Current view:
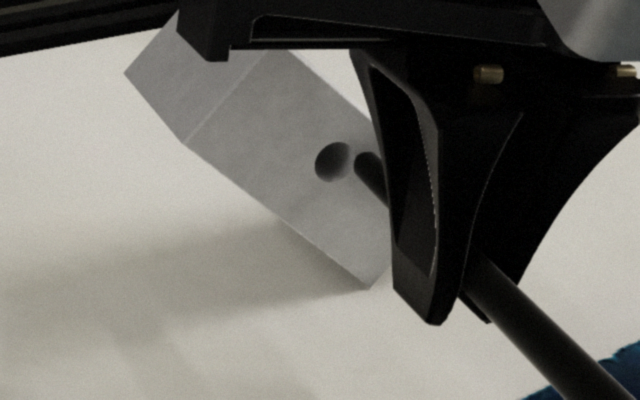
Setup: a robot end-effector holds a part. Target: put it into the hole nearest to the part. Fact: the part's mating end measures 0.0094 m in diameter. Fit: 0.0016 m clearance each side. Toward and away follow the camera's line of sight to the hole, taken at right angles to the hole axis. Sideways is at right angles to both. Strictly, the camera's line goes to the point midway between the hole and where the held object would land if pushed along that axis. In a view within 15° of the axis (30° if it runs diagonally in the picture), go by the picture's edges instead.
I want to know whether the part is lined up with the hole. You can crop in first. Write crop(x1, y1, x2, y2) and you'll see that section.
crop(300, 60, 450, 210)
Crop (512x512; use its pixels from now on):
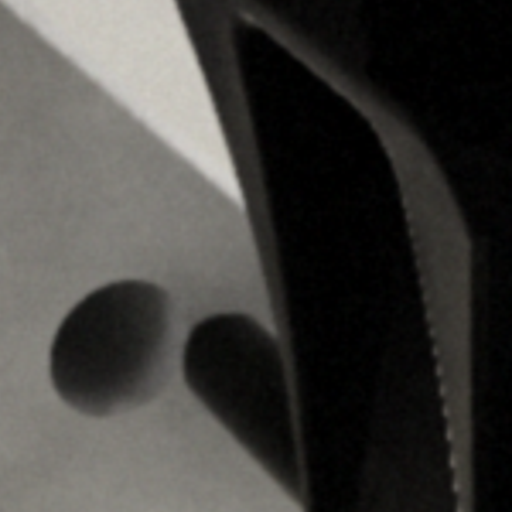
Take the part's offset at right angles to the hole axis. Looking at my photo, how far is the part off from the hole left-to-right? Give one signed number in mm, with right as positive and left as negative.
+5.9 mm
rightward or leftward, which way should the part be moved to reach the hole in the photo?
leftward
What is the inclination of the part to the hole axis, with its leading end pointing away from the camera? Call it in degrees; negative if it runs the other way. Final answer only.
0
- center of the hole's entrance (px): (118, 348)
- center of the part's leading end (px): (208, 338)
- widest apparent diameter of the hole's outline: 151 px
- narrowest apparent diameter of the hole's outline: 121 px
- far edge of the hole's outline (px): (161, 391)
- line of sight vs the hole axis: 37°
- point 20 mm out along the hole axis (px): (222, 455)
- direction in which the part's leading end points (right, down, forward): [-0.41, -0.45, 0.80]
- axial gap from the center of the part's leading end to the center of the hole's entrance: 0.19 cm
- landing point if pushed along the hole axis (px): (198, 328)
